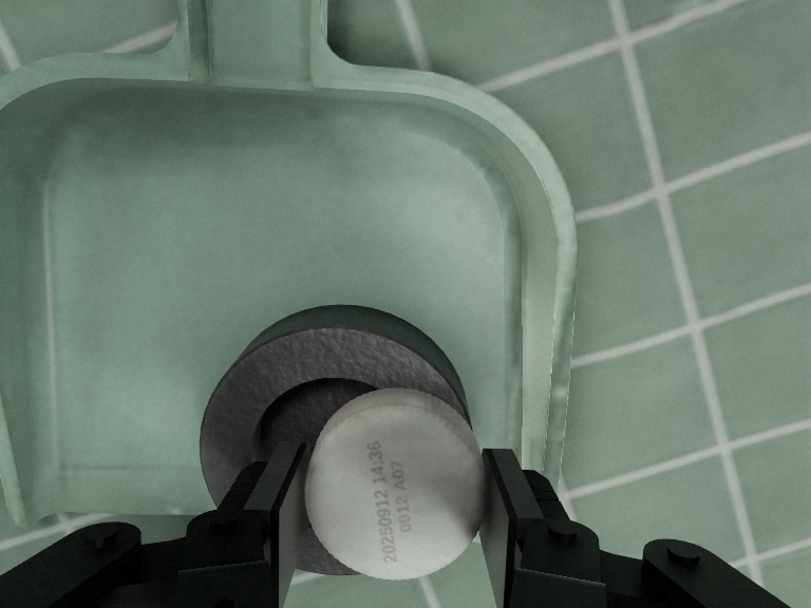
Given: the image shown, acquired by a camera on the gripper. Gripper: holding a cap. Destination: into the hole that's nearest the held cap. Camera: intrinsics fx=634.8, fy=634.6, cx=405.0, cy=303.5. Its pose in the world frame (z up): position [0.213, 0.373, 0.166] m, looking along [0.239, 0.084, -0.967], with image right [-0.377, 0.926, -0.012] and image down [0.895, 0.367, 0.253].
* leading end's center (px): (397, 469)
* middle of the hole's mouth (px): (336, 458)
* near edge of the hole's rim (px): (347, 378)
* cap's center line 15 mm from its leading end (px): (395, 496)
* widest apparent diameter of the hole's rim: 172 px
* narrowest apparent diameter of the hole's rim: 154 px
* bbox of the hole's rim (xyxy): [251, 377, 422, 533]
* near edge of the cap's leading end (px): (409, 387)
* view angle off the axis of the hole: 29°
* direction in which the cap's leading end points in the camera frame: [0.01, -0.15, 0.99]
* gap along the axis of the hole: 3.1 mm
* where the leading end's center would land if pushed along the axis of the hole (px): (397, 462)
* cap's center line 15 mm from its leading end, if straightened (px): (395, 503)
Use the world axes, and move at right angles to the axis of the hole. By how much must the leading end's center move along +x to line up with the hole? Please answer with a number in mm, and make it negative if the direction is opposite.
4.6
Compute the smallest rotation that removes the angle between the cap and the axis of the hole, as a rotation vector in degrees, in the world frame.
[-2, 6, 0]
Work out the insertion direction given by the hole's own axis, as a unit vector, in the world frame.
[0.00, 0.00, -1.00]
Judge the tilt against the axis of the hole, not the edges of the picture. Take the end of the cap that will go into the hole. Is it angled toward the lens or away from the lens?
Away from the lens
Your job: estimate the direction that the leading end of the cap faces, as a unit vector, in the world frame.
[0.10, 0.03, -0.99]
